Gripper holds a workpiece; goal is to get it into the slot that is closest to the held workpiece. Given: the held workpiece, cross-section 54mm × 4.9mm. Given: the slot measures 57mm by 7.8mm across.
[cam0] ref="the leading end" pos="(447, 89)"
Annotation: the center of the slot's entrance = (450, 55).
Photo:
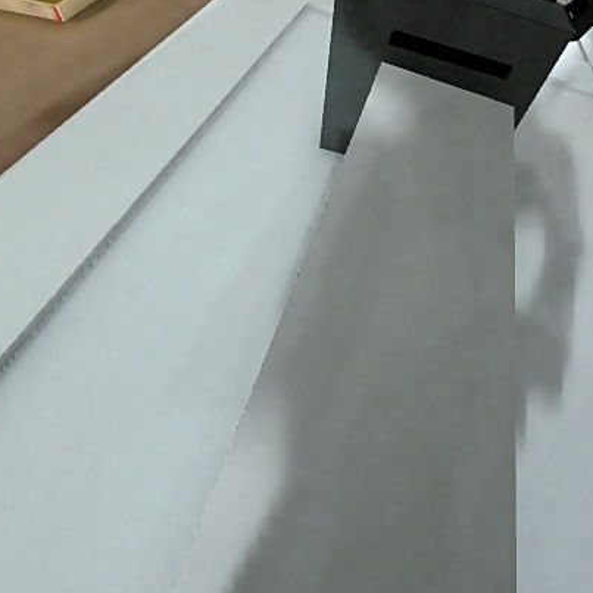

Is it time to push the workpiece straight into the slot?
Not yet. Tilt the workpiece's back end 3 deg right and 6 deg towards the camera, pivoting on its leading end. Move the workpiece 2 mm away from the camera. Then slide it straight in.

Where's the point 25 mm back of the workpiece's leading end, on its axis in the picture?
(438, 136)

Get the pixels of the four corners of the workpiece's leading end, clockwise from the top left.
(382, 61), (514, 106), (508, 114), (379, 71)

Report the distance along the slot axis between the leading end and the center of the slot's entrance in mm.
28 mm

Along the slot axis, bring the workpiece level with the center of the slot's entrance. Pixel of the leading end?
(451, 52)

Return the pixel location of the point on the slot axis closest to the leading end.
(447, 92)

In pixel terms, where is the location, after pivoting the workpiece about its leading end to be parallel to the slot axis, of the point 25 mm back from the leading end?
(443, 131)
